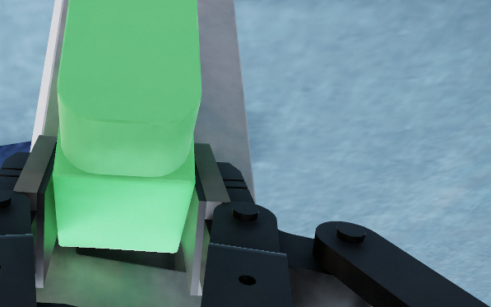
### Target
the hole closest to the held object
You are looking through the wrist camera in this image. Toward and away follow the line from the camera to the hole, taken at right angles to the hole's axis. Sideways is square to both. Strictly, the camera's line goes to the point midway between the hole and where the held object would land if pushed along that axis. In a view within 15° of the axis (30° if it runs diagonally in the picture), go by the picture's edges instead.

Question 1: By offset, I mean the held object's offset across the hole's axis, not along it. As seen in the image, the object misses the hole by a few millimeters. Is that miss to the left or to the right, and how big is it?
To the left, 5.5 mm
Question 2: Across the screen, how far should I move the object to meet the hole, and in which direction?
5.5 mm to the right
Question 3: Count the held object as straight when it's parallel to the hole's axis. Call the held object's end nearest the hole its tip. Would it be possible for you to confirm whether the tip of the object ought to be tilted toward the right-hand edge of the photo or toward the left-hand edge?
It ought to be tilted toward the left-hand edge.
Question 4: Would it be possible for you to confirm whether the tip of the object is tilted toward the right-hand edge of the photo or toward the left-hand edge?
It is tilted toward the right-hand edge.
